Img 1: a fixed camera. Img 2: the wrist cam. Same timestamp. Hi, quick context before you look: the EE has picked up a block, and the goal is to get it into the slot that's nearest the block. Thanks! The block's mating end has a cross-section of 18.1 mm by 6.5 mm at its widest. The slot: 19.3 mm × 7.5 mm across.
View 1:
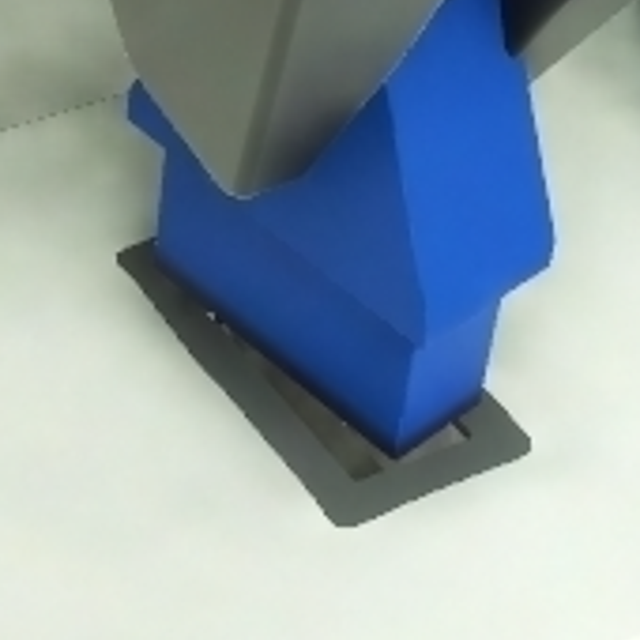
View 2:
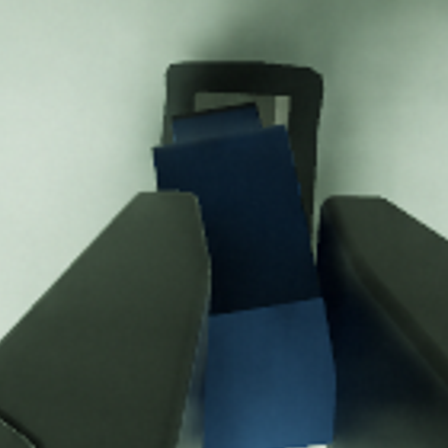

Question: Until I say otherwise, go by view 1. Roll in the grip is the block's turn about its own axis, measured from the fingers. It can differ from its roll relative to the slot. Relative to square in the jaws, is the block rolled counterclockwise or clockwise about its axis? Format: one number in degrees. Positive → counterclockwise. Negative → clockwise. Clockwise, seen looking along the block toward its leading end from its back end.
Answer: 11.5

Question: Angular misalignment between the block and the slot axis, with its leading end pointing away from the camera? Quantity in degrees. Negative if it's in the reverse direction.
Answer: 4.0

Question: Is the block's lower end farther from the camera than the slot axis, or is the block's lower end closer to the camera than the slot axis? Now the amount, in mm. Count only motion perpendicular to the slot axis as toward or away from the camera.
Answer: 0 mm

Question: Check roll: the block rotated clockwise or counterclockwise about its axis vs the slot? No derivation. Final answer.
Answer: Counterclockwise

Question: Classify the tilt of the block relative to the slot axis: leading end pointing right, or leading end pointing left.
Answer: Left

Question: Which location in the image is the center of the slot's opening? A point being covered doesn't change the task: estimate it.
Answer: (316, 348)

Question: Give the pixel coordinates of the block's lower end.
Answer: (314, 333)

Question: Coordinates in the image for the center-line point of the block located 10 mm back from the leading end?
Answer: (335, 194)

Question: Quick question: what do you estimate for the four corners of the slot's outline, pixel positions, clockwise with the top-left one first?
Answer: (165, 263), (283, 224), (476, 437), (353, 484)

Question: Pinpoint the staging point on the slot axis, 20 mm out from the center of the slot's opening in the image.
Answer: (346, 42)

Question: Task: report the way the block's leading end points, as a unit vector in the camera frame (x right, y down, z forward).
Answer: [-0.13, 0.73, 0.67]

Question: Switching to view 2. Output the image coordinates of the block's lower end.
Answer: (232, 219)

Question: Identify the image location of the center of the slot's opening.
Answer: (234, 214)

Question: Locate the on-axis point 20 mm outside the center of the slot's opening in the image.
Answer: (262, 308)

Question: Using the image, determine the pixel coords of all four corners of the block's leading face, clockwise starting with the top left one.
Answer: (170, 115), (255, 101), (293, 320), (210, 334)

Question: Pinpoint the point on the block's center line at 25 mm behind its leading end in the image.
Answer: (262, 375)

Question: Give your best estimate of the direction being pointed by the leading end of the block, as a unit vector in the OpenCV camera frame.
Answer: [0.02, -0.23, 0.97]

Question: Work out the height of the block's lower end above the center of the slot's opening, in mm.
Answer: 1 mm

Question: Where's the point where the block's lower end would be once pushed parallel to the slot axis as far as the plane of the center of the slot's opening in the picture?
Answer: (231, 215)

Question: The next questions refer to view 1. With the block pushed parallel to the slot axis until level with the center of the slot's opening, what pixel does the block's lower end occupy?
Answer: (313, 350)

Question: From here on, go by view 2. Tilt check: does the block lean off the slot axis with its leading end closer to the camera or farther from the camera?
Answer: Closer

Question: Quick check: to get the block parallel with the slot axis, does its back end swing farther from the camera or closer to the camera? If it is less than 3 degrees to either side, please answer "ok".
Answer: Closer

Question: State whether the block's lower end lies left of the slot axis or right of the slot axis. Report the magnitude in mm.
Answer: 0 mm
